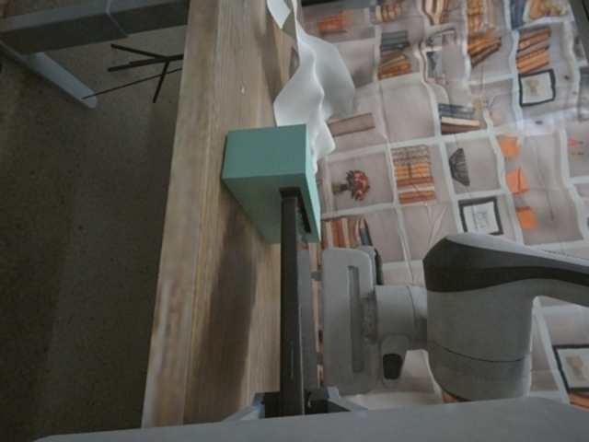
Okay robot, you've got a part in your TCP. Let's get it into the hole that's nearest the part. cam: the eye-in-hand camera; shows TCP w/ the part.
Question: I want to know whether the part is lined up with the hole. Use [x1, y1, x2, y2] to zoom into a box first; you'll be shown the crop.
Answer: [150, 112, 480, 442]
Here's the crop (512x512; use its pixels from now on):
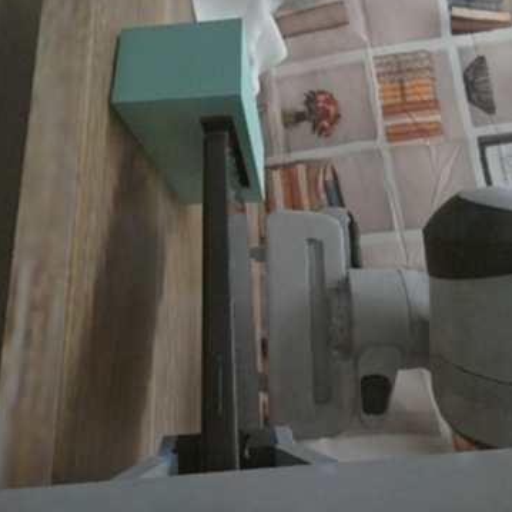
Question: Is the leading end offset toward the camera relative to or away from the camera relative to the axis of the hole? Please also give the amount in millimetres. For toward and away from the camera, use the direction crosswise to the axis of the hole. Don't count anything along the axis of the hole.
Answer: 3.0 mm toward
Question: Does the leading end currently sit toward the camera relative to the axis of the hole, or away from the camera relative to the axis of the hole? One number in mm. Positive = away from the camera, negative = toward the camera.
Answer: -3.0
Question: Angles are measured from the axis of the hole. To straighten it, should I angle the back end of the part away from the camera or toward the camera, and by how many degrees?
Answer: Away from the camera, 15 degrees
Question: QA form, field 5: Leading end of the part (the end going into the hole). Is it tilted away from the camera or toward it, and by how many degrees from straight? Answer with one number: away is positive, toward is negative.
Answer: 15°
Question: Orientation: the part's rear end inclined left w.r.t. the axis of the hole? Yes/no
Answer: No
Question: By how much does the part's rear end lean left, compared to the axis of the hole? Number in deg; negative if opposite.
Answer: -3
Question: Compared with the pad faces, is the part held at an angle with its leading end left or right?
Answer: Right
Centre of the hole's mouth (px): (229, 158)
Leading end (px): (228, 174)
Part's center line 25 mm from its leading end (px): (229, 214)
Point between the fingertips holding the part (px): (228, 452)
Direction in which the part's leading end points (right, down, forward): [-0.02, -0.79, 0.61]
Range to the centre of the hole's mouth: 25.3 cm
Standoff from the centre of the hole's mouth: 10.8 mm
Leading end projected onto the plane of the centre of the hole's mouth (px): (228, 156)
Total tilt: 15°
